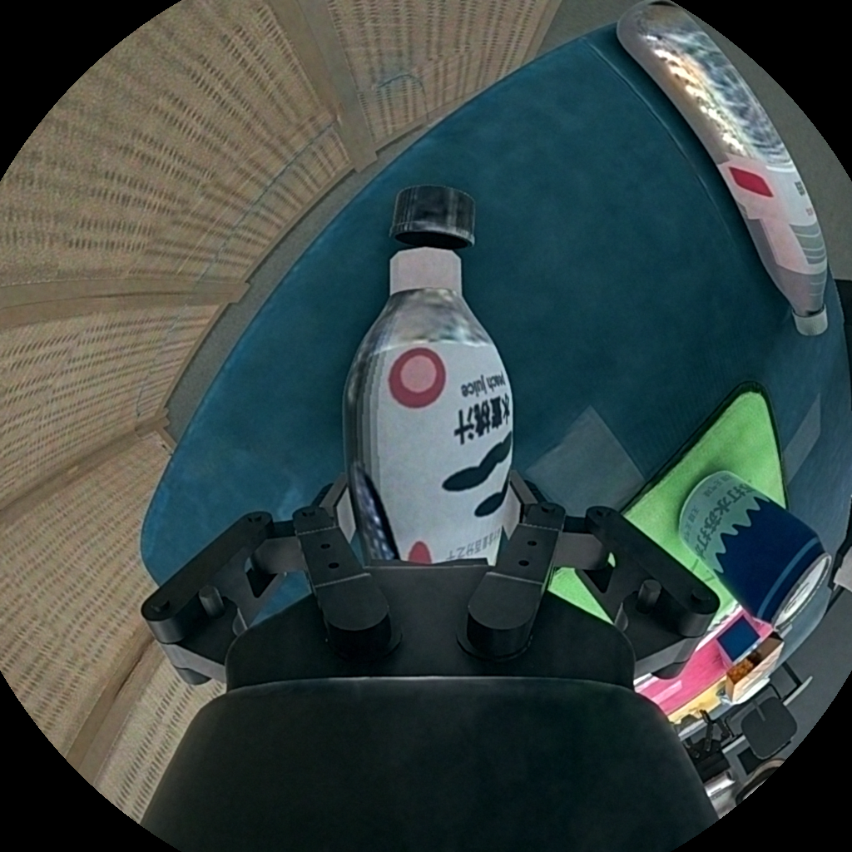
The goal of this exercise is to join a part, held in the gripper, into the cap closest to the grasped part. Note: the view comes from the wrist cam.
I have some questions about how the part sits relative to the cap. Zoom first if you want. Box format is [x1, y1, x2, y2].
[310, 180, 630, 500]
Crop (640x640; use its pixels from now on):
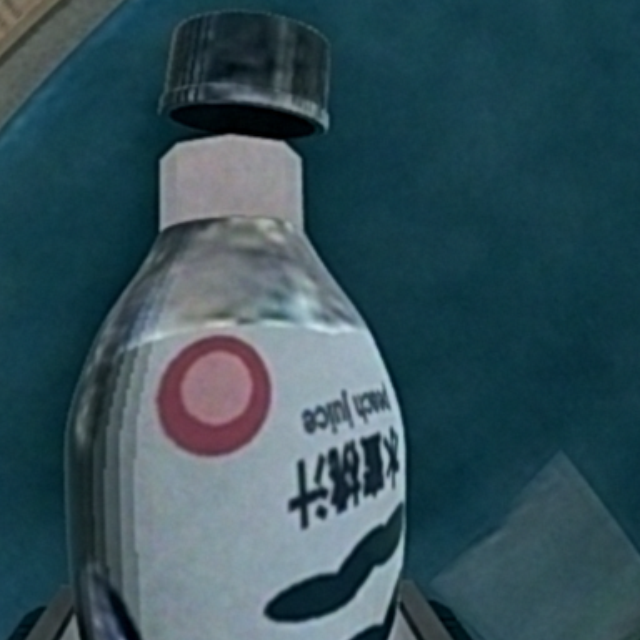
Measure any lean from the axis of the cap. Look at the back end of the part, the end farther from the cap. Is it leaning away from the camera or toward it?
Toward it
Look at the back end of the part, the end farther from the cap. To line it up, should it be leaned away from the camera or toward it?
Away
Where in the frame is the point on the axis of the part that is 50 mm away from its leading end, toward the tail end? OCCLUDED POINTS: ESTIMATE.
(234, 402)
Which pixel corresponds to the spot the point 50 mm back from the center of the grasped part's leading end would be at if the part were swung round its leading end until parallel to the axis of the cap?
(205, 397)
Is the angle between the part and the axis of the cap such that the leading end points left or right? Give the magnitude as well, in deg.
Left, 7°
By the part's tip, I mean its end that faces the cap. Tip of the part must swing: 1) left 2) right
2
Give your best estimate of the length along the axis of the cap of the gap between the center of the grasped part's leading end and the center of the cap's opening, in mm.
7.5 mm
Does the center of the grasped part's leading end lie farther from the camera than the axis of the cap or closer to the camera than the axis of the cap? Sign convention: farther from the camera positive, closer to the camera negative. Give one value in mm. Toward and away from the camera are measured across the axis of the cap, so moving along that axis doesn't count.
1.5
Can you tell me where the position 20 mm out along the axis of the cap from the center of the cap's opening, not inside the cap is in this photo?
(232, 217)
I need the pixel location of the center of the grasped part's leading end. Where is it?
(230, 157)
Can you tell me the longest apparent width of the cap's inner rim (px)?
148 px
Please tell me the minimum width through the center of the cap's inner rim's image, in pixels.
33 px
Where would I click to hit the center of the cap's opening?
(242, 122)
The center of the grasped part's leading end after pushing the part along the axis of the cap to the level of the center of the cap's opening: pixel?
(234, 123)
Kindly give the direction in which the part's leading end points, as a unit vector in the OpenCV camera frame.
[-0.02, -0.98, -0.18]
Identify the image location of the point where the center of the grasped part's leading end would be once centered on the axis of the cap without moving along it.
(238, 157)
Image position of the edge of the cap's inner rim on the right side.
(316, 131)
